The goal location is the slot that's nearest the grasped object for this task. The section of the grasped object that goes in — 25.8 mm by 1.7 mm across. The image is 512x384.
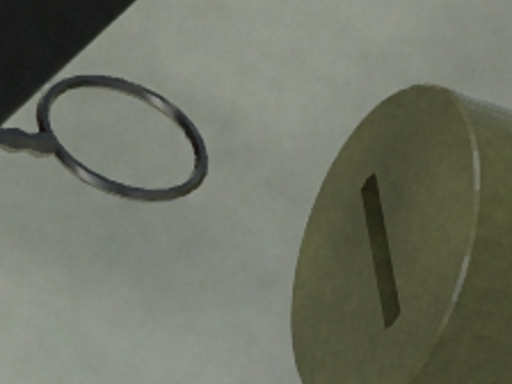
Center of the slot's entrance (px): (380, 249)
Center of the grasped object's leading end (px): (206, 153)
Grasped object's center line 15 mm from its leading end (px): (108, 135)
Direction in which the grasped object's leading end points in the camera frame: [0.94, 0.18, 0.30]
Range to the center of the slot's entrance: 72.5 cm
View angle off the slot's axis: 62°
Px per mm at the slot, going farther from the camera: 3.2
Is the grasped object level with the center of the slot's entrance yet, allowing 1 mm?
No
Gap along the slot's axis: 32.9 mm
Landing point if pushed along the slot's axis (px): (403, 214)
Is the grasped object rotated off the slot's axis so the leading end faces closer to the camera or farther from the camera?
Closer
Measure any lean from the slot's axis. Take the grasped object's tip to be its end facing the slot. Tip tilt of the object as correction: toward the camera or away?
As correction, the tip should be tilted 5° away from the camera.
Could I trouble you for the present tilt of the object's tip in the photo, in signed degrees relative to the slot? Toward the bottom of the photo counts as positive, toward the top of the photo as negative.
-7°
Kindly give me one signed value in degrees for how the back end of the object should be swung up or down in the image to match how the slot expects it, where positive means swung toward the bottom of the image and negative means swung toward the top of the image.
-7°
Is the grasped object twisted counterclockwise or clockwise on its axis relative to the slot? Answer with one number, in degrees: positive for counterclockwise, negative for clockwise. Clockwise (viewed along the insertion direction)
6
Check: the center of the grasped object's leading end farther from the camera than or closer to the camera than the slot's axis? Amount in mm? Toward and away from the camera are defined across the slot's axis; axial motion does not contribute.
3.5 mm closer
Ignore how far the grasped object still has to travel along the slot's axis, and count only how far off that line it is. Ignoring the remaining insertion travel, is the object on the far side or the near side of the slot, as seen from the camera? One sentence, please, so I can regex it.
It is on the near side.
